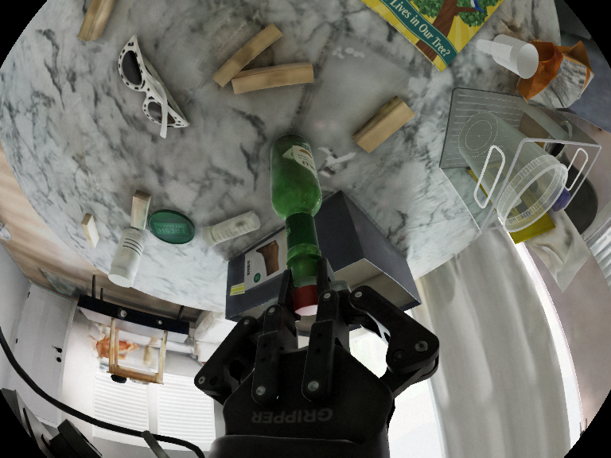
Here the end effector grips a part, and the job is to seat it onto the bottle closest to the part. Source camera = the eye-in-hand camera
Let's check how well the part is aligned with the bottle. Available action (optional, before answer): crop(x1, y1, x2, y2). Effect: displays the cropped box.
crop(240, 230, 340, 330)
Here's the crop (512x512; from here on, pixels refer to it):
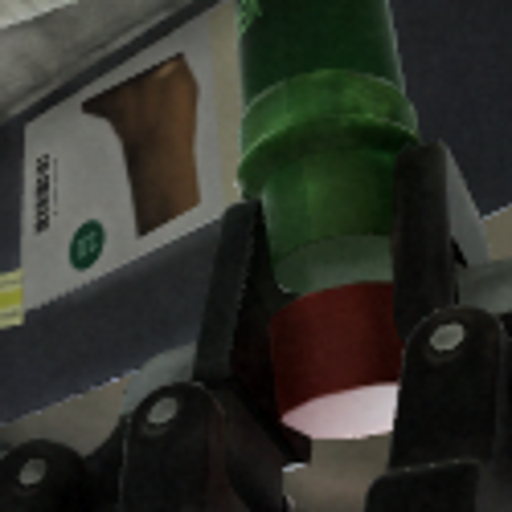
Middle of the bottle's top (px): (345, 268)
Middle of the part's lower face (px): (353, 315)
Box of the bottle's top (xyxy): [272, 234, 418, 299]
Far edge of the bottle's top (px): (349, 298)
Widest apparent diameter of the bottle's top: 147 px
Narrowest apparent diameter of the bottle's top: 63 px
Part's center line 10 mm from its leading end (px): (364, 382)
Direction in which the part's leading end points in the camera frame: [-0.14, -0.79, 0.60]
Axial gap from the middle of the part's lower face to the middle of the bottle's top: 0.7 cm
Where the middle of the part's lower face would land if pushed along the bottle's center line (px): (347, 270)

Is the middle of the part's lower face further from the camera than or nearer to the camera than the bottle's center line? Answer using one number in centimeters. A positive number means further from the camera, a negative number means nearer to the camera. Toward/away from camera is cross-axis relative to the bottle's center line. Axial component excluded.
0.1

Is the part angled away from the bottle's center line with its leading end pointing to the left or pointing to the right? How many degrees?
Left, 1°
